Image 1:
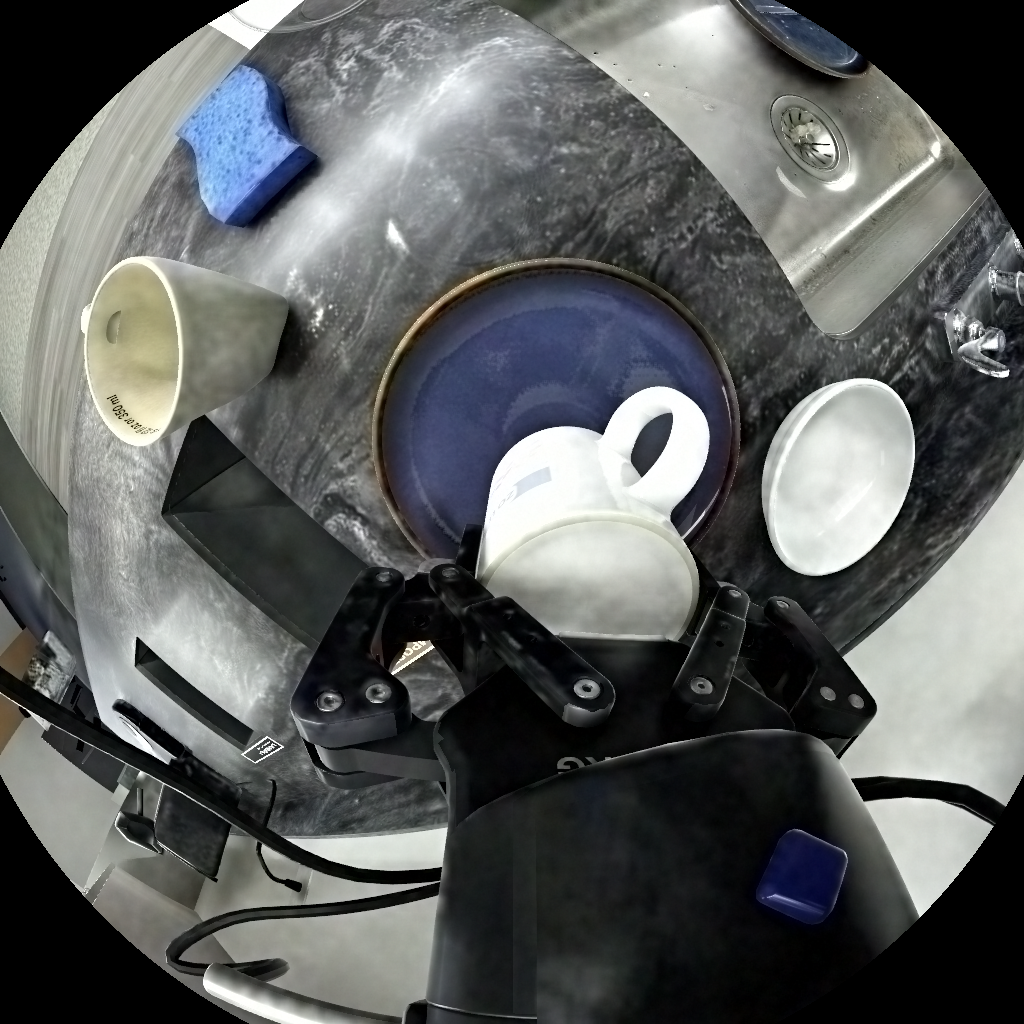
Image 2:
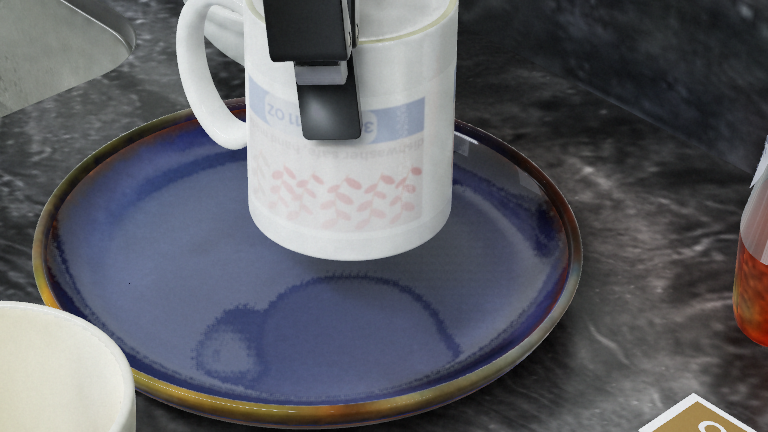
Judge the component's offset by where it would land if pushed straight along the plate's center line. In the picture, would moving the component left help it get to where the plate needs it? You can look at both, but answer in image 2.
Yes

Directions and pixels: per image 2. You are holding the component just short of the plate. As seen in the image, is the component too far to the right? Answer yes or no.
Yes
